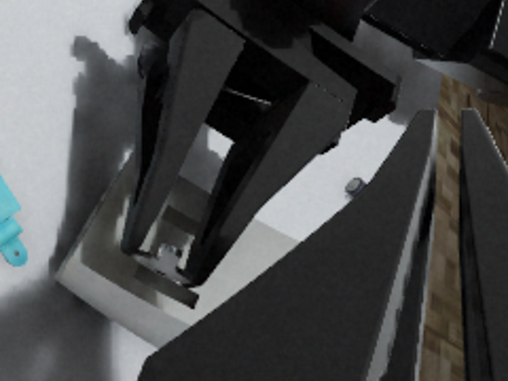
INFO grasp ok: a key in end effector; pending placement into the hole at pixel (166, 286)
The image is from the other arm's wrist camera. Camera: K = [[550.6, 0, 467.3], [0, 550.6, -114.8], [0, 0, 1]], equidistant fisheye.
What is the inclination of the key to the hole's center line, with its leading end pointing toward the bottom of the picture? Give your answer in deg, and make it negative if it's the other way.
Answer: -14
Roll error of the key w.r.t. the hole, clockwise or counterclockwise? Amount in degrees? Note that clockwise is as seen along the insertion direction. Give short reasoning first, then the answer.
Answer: Across its leading end, its midline runs from (145, 264) to (175, 279)
Matched to the hole, that would run from (145, 263) to (175, 279)
So it's rolled about 2° counterclockwise
So: counterclockwise, 2 degrees
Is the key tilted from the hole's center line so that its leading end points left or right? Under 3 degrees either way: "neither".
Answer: right
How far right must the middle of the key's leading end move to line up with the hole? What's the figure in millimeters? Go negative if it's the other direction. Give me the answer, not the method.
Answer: 7.6
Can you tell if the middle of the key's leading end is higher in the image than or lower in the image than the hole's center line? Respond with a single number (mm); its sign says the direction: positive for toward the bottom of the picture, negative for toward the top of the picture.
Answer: 8.4
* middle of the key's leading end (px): (160, 271)
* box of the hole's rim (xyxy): [133, 262, 199, 310]
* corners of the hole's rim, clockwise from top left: (140, 262), (199, 294), (194, 310), (133, 277)
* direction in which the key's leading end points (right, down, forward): [-0.53, 0.69, 0.49]
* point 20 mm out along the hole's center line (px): (182, 271)
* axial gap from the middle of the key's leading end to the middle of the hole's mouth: 29.1 mm
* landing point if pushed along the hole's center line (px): (140, 293)
